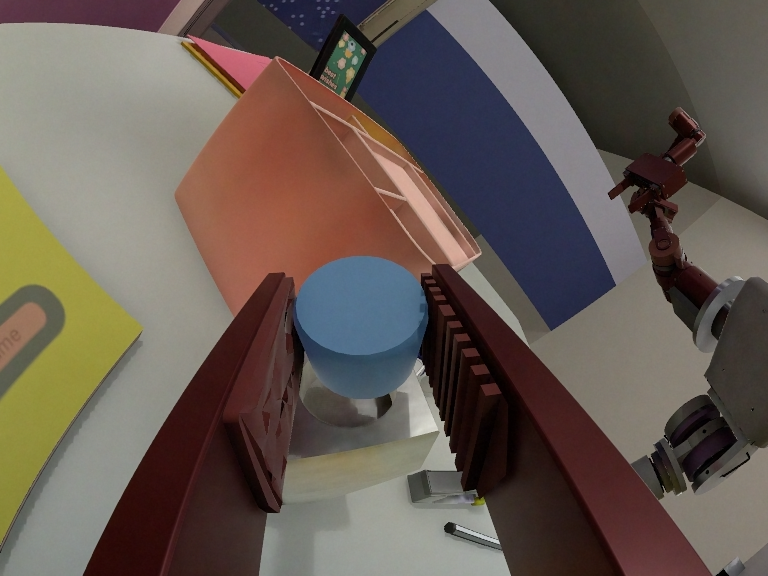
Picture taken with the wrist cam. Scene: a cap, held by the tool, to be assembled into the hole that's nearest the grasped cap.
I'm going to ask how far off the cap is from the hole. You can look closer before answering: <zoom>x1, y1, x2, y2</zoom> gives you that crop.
<zoom>230, 270, 500, 540</zoom>
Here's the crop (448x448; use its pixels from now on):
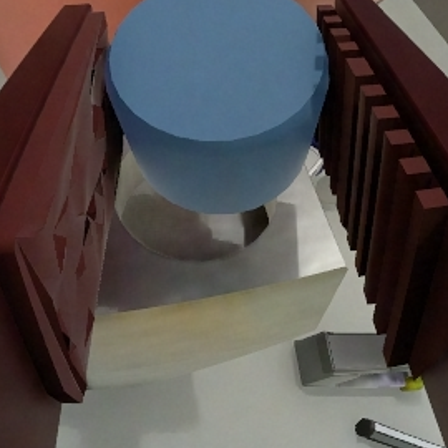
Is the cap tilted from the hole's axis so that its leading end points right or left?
right
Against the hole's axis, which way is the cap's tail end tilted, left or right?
left
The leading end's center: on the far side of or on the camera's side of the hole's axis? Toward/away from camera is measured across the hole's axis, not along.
camera's side
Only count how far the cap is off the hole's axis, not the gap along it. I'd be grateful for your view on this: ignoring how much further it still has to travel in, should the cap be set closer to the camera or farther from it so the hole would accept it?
farther
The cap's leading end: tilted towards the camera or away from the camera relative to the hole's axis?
away
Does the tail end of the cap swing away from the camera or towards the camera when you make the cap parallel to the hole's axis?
away
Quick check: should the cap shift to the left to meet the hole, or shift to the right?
It should shift to the left.
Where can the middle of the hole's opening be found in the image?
(195, 188)
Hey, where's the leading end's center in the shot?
(221, 141)
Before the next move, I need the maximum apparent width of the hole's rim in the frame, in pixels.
164 px
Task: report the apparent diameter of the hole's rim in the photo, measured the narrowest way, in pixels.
135 px
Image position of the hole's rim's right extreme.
(277, 190)
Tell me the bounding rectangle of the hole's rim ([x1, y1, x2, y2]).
[112, 125, 276, 261]
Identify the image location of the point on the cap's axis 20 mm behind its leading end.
(216, 54)
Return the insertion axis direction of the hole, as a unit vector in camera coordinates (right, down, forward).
[-0.09, 0.76, 0.65]
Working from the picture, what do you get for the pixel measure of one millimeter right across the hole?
5.9
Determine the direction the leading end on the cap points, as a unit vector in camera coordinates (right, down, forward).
[-0.02, 0.68, 0.73]
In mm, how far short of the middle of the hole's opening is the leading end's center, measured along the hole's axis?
14.7 mm
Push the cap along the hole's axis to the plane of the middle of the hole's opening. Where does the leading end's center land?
(217, 193)
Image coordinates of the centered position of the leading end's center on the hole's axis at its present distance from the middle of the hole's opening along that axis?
(195, 134)
